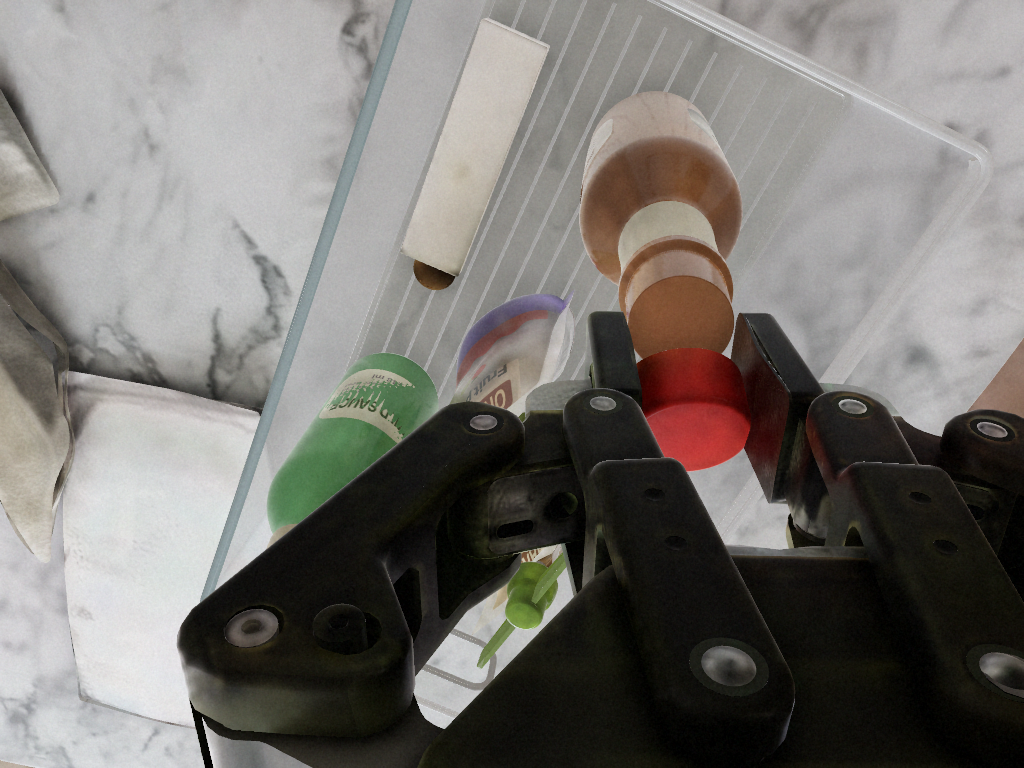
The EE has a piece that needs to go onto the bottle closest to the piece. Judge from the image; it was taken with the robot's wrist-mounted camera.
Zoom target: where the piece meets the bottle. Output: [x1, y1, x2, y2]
[520, 190, 810, 480]
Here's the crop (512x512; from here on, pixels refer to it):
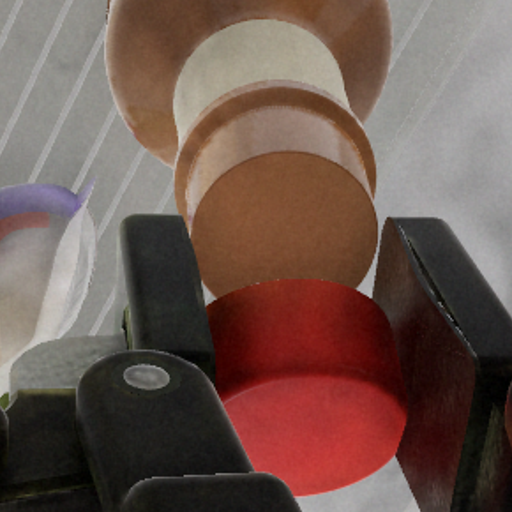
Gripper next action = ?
Tilt the piece's rear end 25 deg towards the camera, pivoting on its leading end. Shift the piece 1.7 mm right and 6.6 mm towards the camera. Then push it straight on.
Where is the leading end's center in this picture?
[281, 349]
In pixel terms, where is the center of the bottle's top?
[282, 239]
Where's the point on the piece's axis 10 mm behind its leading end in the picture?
[290, 422]
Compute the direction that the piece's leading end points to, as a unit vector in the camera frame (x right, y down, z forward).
[0.03, -0.79, 0.62]
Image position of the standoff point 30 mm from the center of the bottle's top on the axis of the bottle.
[297, 352]
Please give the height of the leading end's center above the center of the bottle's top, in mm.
16.1
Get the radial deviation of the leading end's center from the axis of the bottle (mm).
6.8
